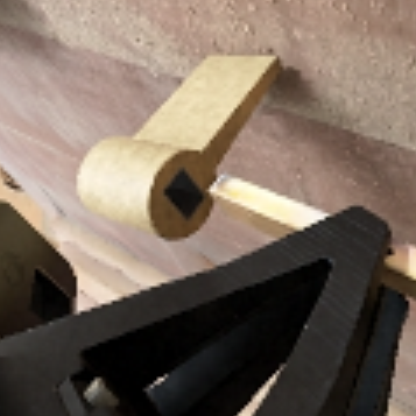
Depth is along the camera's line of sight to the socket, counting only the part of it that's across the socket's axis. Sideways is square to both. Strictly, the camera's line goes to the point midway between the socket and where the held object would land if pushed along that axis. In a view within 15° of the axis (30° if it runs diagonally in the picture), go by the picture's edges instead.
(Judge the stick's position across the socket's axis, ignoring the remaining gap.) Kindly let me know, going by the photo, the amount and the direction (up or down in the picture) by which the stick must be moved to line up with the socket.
Down, 3 mm
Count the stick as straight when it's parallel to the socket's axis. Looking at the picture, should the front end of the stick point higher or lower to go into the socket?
lower
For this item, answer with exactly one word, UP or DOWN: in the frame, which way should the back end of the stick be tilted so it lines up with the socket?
UP
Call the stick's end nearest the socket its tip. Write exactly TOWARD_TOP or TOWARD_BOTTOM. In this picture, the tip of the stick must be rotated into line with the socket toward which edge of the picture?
TOWARD_BOTTOM
